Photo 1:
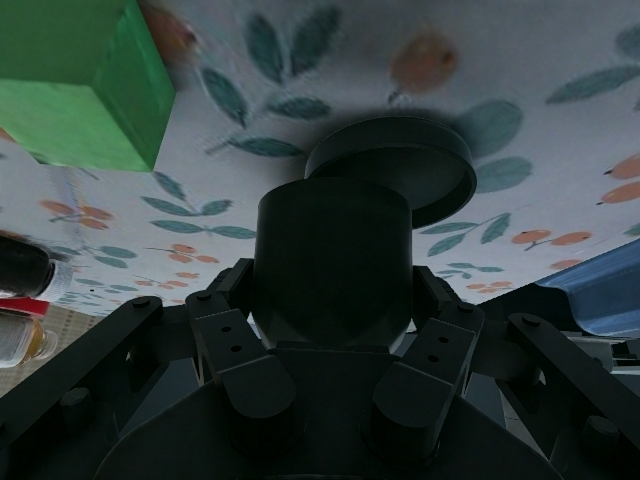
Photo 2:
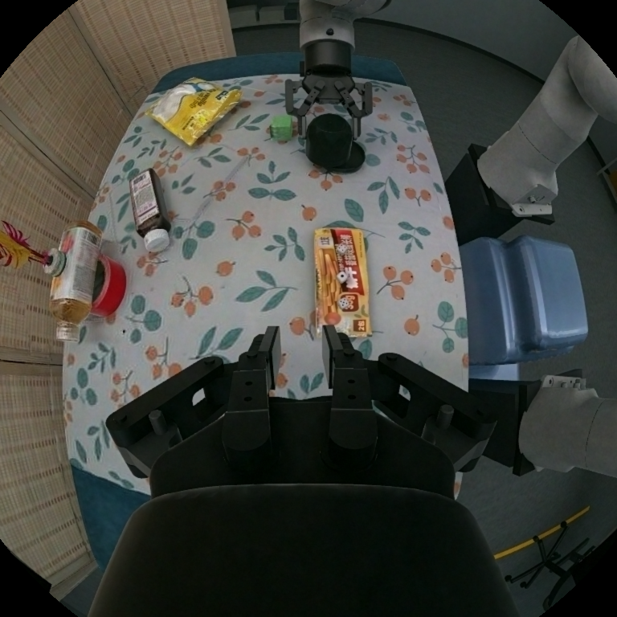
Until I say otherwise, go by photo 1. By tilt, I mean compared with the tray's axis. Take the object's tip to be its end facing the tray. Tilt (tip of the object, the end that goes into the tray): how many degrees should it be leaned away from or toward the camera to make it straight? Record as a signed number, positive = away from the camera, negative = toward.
1.8°

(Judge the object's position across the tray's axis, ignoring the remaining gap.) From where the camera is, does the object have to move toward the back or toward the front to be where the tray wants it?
front

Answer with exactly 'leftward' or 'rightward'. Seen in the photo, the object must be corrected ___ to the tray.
rightward
